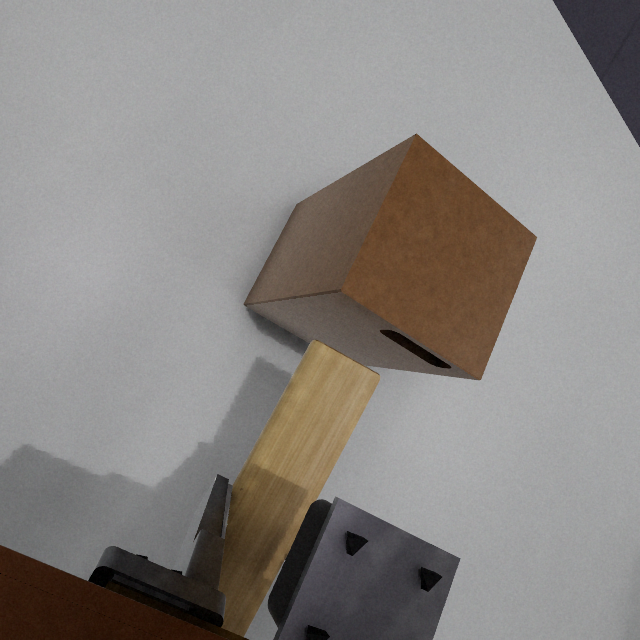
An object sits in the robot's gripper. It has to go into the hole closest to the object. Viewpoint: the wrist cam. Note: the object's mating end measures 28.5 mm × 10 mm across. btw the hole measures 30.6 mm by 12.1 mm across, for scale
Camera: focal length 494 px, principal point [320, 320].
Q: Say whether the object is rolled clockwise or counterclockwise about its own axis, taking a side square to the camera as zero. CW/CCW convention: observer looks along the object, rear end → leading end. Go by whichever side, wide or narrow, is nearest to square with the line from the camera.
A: clockwise

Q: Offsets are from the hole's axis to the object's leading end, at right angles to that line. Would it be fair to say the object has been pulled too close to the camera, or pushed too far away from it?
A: pulled

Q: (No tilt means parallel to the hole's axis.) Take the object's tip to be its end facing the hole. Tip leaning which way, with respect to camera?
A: Toward the camera.

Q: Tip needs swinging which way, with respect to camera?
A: Away from the camera.

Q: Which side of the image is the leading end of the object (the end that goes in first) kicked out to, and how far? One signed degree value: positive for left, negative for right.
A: -3.8°

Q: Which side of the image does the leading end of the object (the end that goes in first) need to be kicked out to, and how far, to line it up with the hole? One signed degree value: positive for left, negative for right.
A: 3.8°

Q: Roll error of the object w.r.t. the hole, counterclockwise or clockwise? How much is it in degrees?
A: 11.2° counterclockwise

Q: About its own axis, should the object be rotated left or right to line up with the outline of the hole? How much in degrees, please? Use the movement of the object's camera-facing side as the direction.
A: 11.2° right

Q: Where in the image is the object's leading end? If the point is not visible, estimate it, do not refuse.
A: [347, 356]

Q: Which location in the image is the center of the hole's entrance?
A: [415, 349]

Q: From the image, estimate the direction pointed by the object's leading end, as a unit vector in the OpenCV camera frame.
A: [0.48, -0.87, 0.08]

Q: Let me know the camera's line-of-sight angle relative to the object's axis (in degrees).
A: 87.9

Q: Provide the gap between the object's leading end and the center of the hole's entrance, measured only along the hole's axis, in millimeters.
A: 13.4

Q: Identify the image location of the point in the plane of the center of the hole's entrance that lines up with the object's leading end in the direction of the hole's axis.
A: [363, 324]
